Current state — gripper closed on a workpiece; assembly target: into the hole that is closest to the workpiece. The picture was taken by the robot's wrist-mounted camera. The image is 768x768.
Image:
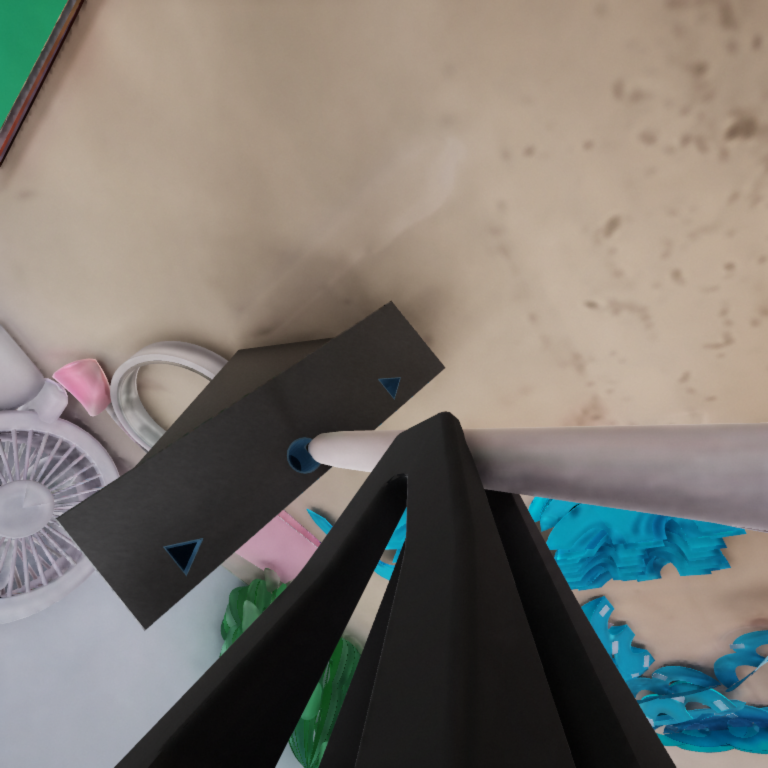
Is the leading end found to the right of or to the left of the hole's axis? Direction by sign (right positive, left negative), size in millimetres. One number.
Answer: 0
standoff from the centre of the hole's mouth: 2 mm
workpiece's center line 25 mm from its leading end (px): (335, 448)
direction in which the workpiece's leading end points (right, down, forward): [-0.52, 0.10, 0.85]
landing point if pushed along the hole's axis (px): (304, 448)

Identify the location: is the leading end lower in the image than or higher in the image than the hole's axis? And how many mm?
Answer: 2 mm higher

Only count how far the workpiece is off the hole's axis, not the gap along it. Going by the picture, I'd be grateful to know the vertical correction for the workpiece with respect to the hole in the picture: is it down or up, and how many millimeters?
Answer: Down, 2 mm

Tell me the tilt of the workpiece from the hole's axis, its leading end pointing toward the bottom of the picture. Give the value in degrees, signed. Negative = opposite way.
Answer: -13

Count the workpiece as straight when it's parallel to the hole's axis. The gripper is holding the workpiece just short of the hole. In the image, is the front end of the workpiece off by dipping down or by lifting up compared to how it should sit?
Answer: up
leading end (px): (305, 447)
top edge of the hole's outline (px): (306, 438)
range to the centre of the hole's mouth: 15.6 cm

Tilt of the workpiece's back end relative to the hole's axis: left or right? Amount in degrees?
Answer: 7° right

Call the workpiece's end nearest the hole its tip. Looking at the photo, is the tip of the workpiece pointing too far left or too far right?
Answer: It's pointing too far left.
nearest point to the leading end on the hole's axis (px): (306, 454)
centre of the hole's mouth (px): (305, 455)
